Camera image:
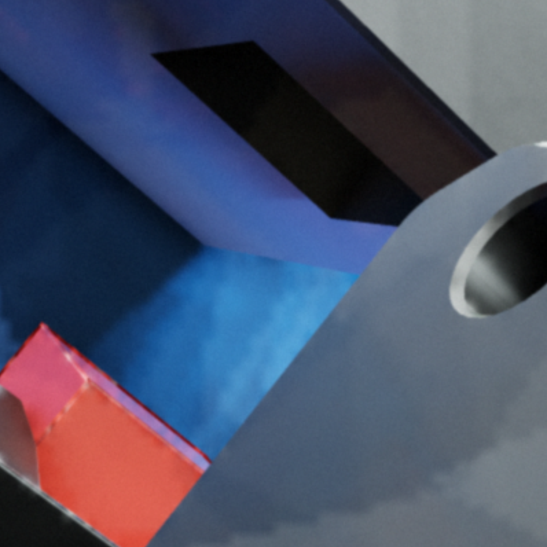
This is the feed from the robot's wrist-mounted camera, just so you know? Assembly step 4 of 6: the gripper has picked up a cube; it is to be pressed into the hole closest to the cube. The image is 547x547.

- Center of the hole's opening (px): [296, 139]
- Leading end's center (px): [153, 420]
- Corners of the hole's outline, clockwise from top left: [148, 53], [253, 40], [460, 234], [330, 218]
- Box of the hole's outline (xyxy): [148, 40, 460, 234]
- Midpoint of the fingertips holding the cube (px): [65, 486]
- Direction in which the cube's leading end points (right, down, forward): [0.64, -0.76, -0.11]
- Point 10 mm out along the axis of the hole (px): [241, 212]
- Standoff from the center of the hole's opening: 32.5 mm
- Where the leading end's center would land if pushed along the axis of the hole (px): [312, 210]

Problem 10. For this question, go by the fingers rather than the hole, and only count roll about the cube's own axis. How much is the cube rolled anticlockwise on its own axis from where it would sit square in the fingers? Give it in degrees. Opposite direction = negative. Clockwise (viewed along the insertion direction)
1

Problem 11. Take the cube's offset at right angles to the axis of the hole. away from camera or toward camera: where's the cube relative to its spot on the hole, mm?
away from camera, 21.1 mm

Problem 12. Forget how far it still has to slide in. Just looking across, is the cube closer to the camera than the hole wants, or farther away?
farther away

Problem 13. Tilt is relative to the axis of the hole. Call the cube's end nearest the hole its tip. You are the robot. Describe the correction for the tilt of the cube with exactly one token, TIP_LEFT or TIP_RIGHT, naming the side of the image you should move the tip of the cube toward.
TIP_LEFT

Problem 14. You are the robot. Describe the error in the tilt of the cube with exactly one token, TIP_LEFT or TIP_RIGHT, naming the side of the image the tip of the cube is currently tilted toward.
TIP_RIGHT

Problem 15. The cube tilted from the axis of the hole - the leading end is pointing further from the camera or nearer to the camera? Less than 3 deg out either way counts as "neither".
Nearer

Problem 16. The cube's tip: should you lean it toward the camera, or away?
away

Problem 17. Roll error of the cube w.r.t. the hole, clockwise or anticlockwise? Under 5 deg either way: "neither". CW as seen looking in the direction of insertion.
neither

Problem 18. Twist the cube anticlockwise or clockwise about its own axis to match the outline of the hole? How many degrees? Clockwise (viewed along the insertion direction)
1 deg clockwise
